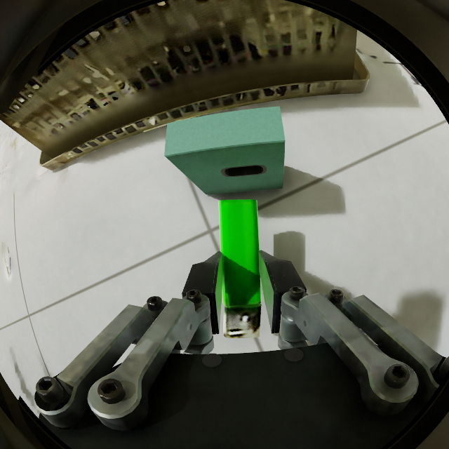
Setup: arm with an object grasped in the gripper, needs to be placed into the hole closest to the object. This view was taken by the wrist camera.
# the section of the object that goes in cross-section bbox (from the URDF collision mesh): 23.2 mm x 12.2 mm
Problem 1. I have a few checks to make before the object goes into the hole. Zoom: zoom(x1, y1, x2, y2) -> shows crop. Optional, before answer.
zoom(90, 130, 340, 380)
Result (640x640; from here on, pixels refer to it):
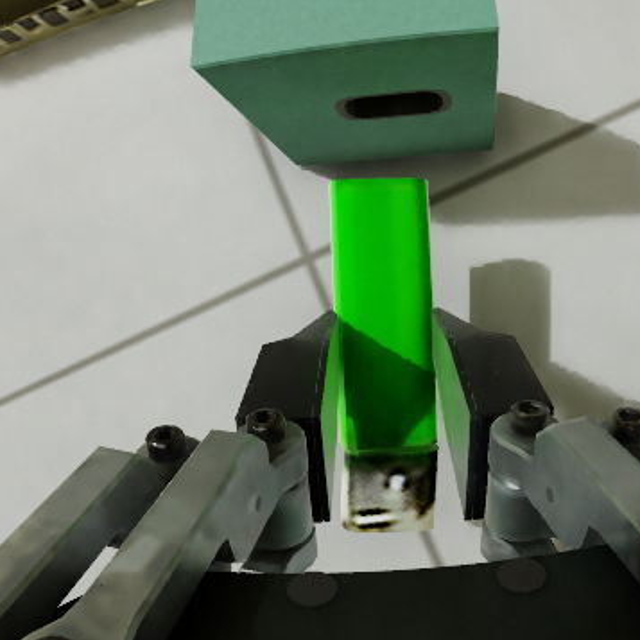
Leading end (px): (378, 183)
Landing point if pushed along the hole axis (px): (374, 96)
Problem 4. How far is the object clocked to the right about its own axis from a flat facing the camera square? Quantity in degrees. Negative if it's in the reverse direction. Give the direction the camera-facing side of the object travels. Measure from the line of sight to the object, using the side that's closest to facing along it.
8.8
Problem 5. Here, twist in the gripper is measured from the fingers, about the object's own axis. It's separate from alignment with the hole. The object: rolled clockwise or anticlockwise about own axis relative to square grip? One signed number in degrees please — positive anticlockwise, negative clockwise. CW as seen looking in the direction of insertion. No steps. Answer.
-7.8
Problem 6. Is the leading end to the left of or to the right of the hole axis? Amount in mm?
Left, 5 mm
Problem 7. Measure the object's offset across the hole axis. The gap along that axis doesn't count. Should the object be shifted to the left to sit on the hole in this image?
No
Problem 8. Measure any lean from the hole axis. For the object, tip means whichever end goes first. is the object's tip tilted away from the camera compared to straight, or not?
no
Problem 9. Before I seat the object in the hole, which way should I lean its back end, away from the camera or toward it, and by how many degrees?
Toward the camera, by 5.7 degrees.
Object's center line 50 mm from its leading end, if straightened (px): (384, 398)
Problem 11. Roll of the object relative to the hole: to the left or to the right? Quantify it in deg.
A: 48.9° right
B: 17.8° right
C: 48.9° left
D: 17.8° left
B
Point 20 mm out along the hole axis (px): (397, 180)
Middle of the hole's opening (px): (393, 105)
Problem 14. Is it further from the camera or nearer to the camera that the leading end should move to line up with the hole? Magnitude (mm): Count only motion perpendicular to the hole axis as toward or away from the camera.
Further, 6 mm
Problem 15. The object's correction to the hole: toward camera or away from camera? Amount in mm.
Away from camera, 6 mm.
